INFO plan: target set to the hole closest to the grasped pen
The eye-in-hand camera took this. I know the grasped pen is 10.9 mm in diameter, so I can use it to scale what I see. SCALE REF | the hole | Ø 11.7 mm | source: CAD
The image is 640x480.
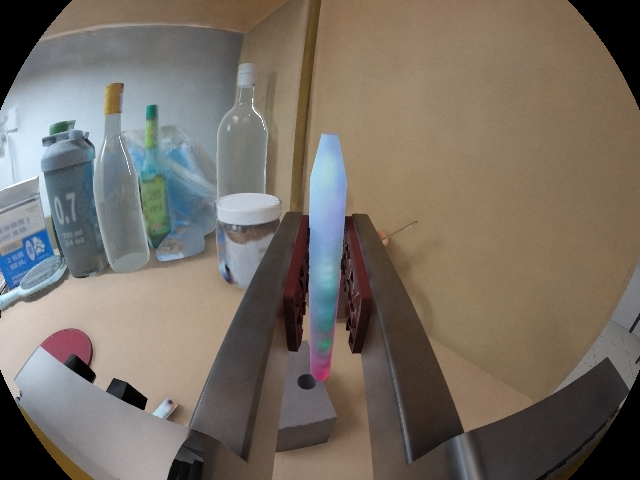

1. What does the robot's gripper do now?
Swing the grasped pen's top 3.3° to the right and 8.7° away from the viewer, pivoting on its lower end. Move the grasped pen 7 mm to the left. Then guide it straight in.
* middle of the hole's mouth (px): (307,381)
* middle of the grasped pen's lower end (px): (320,375)
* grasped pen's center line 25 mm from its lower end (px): (321,355)
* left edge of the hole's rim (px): (297,380)
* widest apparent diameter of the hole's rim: 19 px
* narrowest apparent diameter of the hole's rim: 15 px
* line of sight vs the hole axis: 31.9°
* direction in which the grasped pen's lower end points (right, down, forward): [-0.02, 0.85, 0.53]
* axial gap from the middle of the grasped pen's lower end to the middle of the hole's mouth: 8 mm
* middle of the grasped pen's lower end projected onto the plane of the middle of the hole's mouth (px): (318,382)
